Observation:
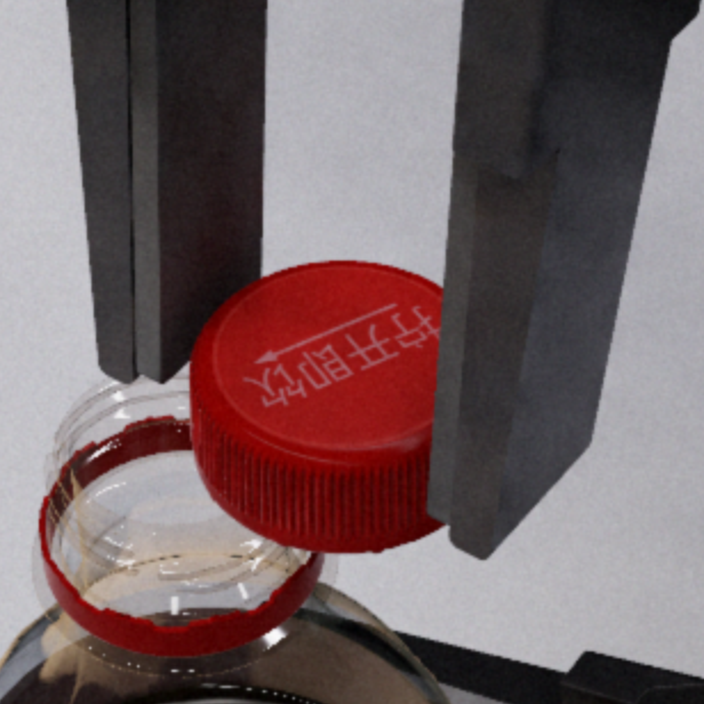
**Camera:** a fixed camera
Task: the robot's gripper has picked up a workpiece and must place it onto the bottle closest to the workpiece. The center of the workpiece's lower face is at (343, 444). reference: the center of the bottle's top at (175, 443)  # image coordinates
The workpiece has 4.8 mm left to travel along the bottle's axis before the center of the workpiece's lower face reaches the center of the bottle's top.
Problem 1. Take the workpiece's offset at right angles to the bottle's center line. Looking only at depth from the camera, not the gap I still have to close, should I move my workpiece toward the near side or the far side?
Toward the far side.
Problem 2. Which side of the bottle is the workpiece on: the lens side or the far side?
the lens side
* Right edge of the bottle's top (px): (298, 436)
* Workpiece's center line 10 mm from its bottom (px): (342, 372)
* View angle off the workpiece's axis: 44 deg
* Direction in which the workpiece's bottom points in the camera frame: [0.06, 0.74, 0.67]
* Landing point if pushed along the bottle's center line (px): (344, 477)
